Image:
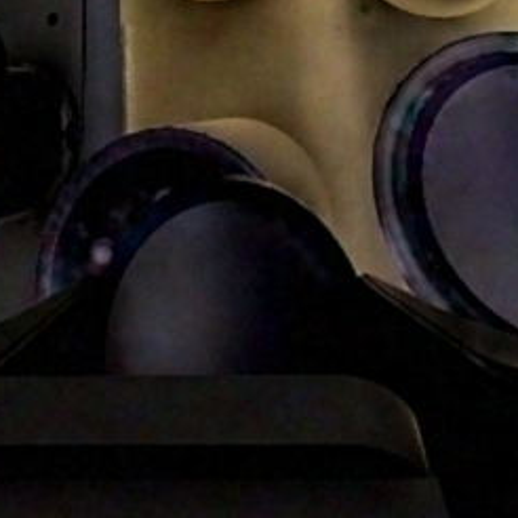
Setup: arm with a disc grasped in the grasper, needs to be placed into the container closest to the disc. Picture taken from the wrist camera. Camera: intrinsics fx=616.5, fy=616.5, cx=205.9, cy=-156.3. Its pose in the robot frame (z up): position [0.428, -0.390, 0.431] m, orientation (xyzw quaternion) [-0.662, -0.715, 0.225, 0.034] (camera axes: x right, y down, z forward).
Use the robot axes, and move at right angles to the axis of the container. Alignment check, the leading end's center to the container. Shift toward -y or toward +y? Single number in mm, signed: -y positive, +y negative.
19.3

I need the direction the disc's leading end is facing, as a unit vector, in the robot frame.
[0.05, -0.24, -0.97]

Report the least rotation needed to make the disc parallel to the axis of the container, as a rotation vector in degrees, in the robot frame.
[14, 3, 0]

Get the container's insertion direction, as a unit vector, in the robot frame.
[0.00, 0.00, -1.00]

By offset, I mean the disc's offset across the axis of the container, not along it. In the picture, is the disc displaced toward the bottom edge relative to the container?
Yes

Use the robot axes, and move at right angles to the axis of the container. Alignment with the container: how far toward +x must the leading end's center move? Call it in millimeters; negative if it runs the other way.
-0.5

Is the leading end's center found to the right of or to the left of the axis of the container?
right

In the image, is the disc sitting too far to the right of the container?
Yes

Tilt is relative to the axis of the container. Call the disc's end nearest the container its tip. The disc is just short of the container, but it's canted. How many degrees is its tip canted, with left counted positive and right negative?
+14°

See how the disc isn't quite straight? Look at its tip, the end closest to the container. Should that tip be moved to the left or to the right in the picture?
Right

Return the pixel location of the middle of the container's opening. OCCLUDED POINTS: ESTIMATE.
[162, 286]

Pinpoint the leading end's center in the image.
[229, 318]

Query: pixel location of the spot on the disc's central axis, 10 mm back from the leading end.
[231, 333]

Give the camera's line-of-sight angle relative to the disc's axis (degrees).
14°

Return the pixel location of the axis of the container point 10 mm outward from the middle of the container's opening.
[149, 298]

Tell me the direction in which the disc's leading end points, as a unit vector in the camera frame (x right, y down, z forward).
[0.00, 0.40, 0.92]

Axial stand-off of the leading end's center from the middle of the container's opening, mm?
9.0 mm

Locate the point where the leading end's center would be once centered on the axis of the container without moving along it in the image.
[150, 297]

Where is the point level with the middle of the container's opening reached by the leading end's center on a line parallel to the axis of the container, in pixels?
[237, 306]
